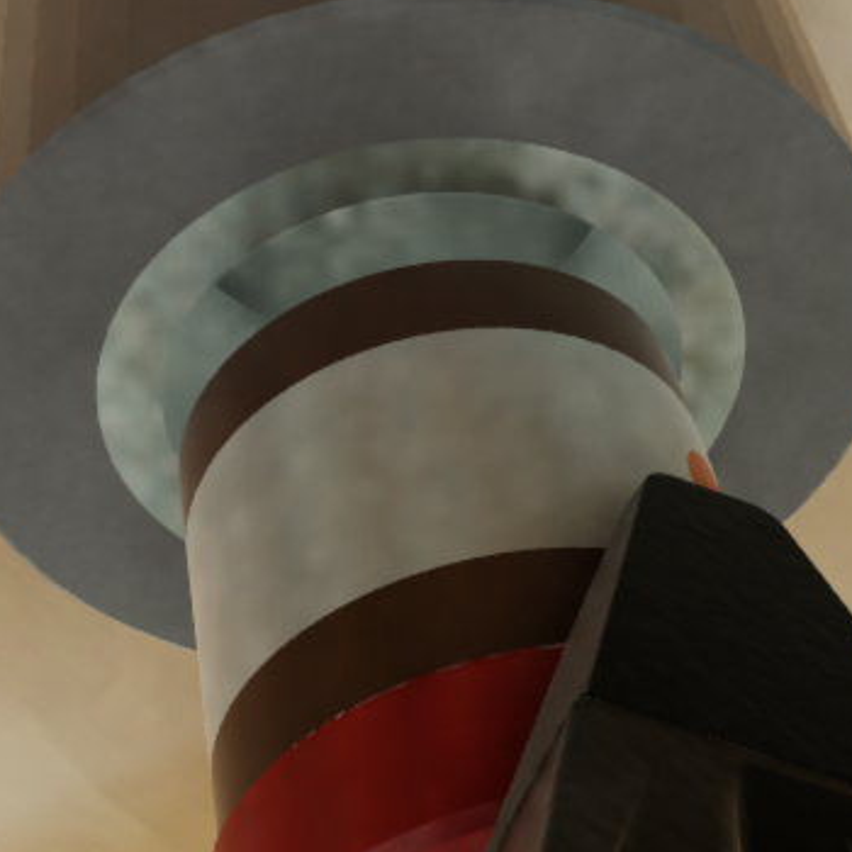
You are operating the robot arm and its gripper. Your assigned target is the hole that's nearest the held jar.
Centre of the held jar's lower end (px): (427, 434)
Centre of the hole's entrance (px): (424, 392)
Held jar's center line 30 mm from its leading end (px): (497, 718)
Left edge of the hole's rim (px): (166, 431)
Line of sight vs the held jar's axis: 48 degrees
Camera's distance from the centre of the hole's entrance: 17.3 cm
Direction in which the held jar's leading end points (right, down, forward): [-0.16, -0.65, 0.74]
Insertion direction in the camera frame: [-0.09, -0.67, 0.74]
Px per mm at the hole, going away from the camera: 7.7
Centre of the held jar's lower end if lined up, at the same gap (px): (431, 437)
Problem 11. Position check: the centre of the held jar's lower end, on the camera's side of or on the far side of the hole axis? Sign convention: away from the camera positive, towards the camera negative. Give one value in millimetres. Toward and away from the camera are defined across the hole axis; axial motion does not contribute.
-0.4
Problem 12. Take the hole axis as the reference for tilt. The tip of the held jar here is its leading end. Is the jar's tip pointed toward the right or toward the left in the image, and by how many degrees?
Toward the left, 4°
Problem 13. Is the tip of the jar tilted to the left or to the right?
The tip is tilted to the left.
